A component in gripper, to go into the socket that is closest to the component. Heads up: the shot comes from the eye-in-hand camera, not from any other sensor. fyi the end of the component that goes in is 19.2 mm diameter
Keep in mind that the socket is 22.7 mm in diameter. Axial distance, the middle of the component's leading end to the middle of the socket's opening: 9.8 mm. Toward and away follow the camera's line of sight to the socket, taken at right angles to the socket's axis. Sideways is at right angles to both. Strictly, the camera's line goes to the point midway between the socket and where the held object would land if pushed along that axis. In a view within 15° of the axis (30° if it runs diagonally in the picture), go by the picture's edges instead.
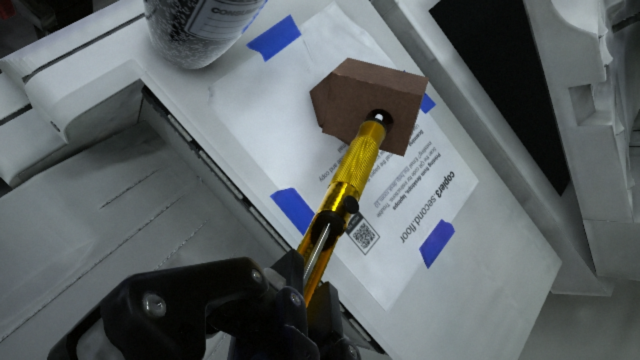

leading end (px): [379, 117]
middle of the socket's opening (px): [379, 122]
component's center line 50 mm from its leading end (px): [362, 152]
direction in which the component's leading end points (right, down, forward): [0.33, -0.59, 0.74]
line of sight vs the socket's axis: 25 deg
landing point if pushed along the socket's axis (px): [381, 112]
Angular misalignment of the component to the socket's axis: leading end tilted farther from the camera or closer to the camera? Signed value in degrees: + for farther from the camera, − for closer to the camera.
-6
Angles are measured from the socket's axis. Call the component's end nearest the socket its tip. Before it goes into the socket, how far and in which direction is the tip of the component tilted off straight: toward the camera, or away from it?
6° toward the camera
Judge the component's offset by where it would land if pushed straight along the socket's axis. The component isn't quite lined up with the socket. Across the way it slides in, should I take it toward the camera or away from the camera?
away
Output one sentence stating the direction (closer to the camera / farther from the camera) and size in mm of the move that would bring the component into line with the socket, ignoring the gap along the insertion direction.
Move it 8.5 mm farther from the camera.
